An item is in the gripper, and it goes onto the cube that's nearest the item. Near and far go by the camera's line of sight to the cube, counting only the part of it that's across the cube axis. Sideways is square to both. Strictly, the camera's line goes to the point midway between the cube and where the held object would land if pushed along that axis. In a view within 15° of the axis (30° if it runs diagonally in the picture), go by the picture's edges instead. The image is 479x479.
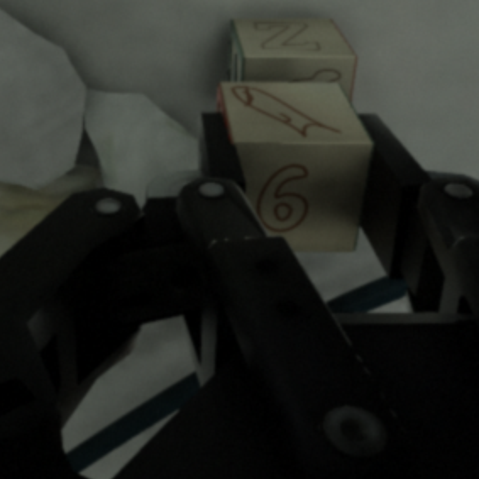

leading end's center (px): (273, 132)
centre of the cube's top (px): (295, 106)
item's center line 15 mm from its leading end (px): (283, 163)
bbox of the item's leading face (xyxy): [212, 81, 339, 180]
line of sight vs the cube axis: 30 degrees
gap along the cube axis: 12.2 mm
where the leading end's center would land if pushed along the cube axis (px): (266, 110)
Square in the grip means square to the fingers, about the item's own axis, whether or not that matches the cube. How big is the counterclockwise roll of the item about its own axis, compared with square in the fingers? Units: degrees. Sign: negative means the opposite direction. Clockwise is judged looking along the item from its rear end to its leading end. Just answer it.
0
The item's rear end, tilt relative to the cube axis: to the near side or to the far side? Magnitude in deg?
0 degrees
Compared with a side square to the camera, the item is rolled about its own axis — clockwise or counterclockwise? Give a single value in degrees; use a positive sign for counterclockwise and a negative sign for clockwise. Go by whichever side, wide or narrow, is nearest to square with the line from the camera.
-20
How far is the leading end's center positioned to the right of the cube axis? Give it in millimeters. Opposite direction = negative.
-7.7
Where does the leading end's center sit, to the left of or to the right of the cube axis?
left
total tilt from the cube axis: 0 degrees
